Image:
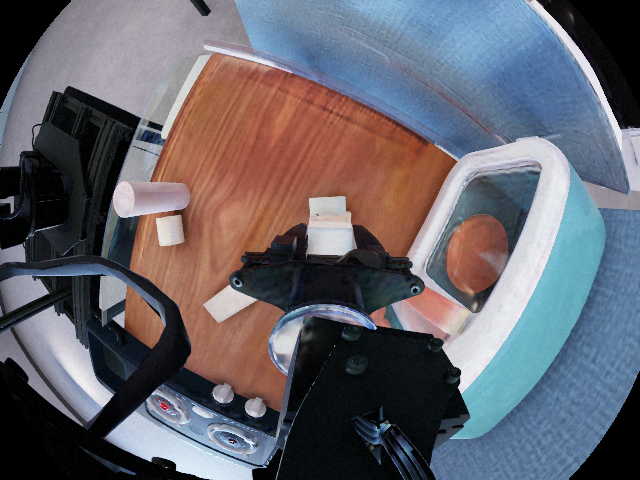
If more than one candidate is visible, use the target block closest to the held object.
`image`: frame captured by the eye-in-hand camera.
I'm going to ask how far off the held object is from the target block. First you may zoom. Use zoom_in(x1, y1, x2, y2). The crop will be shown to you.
zoom_in(280, 180, 380, 280)
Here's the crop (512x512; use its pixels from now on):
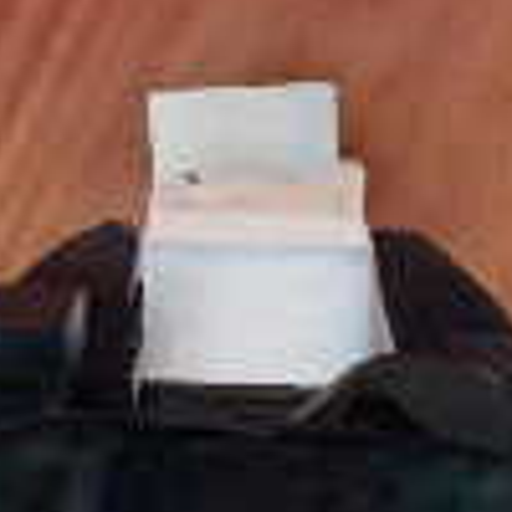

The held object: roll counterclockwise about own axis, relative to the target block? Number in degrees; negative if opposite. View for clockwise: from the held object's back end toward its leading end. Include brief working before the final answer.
Across its leading end, its midline runs from [149, 307] to [358, 314]
Matched to the target block, that would run from [149, 317] to [358, 304]
So it's rolled about 6° clockwise
=> -6

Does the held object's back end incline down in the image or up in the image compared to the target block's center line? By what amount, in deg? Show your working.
Leading end at [254, 311]
10 mm back along its center line: [253, 334]
If it were straight, that would be at [254, 324]
The difference has a component of 10.6 px down in the image
At about 7.09 px/mm, that's 10.6 / 7.09 = 1.5 mm
Its back end leans asin(1.5 / 10) = 9° that way, so its leading end points up in the image
=> 9° down

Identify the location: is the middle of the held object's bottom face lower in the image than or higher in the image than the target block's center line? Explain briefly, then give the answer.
Leading end at [254, 311], target block at [252, 280]
Gap along the axis ≈ 11.0 mm
Pushed straight on, it lands at [253, 297]
Its miss has a component of 17.4 px down in the image
Scale that way ≈ 6.37 px/mm
Offset = 17.4 / 6.37 = 2.7 mm
=> Lower

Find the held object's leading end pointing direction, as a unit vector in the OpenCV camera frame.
[0.04, -0.33, 0.94]
